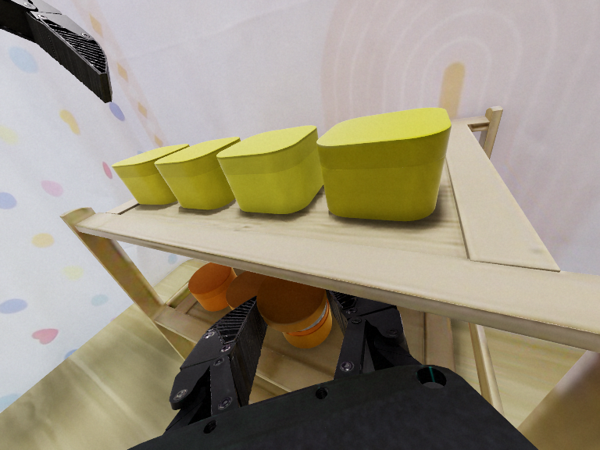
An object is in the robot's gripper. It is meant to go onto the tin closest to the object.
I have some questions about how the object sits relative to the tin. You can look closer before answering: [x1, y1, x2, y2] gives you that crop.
[220, 250, 410, 440]
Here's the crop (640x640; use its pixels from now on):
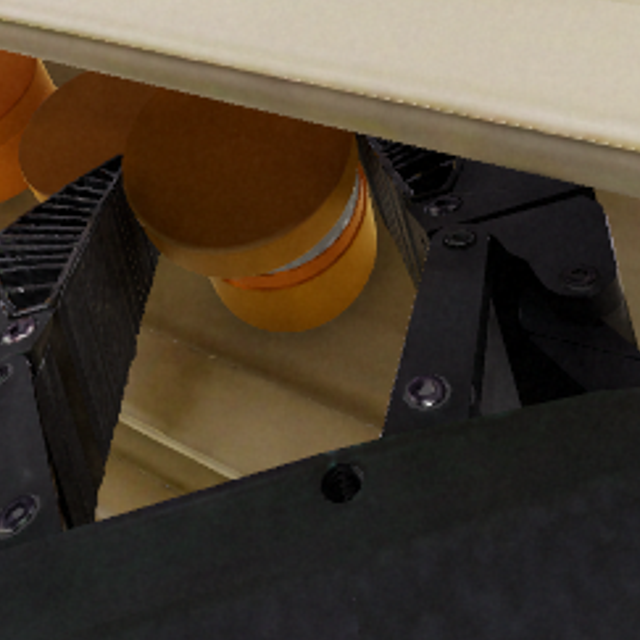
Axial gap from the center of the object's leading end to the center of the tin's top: 33 mm
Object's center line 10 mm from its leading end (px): x=235, y=137
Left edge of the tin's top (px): x=184, y=220

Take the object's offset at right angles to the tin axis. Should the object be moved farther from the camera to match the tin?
Yes

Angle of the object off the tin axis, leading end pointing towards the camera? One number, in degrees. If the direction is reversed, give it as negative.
-2.3
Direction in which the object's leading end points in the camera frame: [0.21, 0.79, 0.58]
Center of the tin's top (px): x=270, y=184
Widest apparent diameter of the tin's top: 183 px
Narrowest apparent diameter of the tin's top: 155 px
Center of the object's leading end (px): x=245, y=163
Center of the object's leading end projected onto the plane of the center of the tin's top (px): x=275, y=242
